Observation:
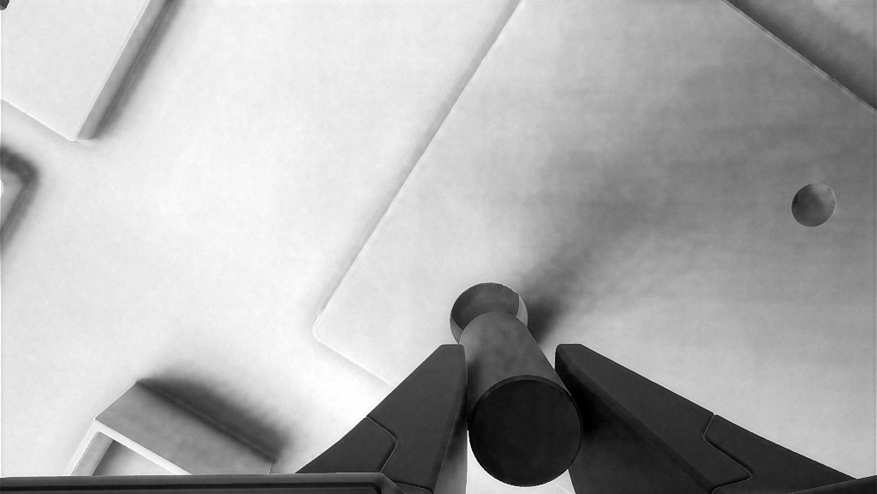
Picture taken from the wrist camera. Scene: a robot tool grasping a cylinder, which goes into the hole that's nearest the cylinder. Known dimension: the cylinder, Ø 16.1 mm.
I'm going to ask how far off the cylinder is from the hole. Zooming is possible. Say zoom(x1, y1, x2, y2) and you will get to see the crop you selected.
zoom(320, 144, 670, 494)
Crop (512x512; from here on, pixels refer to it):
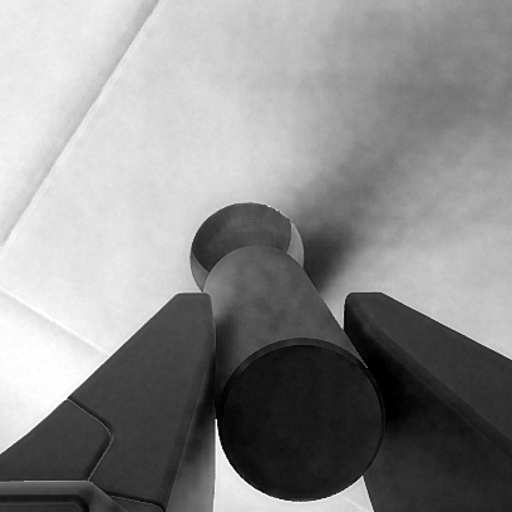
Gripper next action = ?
Swing the cylinder's rear end 6° to the far side, pivoting on its leading end. Shift the cylinder 0.0058 m to the near side. Then slide it straight in.
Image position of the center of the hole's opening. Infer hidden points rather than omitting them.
(247, 258)
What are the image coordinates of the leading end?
(257, 298)
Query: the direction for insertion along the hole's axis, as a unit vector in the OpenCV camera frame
[-0.01, -0.18, 0.98]
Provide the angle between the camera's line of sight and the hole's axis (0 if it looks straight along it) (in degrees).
18°
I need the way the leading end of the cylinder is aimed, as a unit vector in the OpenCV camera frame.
[0.00, -0.08, 1.00]
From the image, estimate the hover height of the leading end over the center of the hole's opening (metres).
0.0020 m
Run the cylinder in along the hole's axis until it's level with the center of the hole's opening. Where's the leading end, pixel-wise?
(255, 293)
